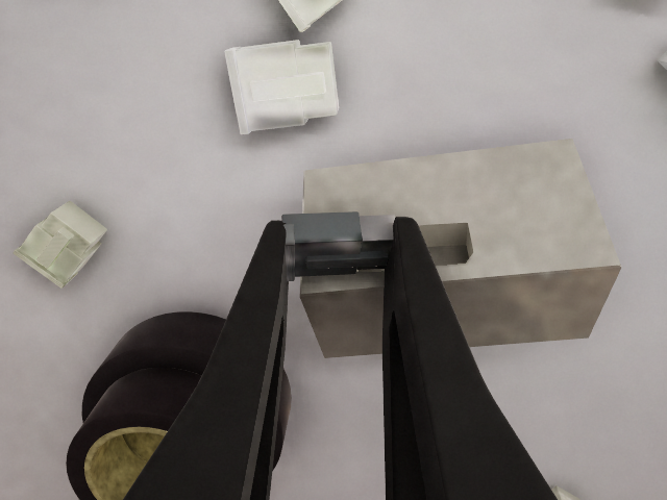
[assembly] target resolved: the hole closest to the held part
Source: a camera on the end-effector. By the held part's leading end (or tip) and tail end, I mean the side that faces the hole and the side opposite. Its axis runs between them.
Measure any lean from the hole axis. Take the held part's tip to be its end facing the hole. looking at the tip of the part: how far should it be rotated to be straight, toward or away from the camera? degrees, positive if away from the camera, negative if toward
-5°
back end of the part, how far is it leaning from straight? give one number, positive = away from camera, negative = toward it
-5°
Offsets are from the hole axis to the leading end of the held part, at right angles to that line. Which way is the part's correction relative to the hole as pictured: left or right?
Right
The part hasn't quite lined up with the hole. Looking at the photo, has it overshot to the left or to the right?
It has overshot to the left.
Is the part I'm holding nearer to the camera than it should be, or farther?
It's nearer than it should be.
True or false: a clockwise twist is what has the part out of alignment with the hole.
False
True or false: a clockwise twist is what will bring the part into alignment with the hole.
True
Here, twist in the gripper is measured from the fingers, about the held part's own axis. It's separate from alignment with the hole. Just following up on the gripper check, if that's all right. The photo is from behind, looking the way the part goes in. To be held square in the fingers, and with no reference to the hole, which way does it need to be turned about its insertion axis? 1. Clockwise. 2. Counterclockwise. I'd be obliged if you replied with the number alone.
1
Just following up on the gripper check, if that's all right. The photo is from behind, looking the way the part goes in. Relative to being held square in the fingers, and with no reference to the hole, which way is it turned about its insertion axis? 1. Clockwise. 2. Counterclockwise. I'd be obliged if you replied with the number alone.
2
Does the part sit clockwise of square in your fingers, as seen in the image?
No
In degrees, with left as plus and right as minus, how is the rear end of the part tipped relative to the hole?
-12°
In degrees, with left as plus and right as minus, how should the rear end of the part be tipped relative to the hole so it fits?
+12°
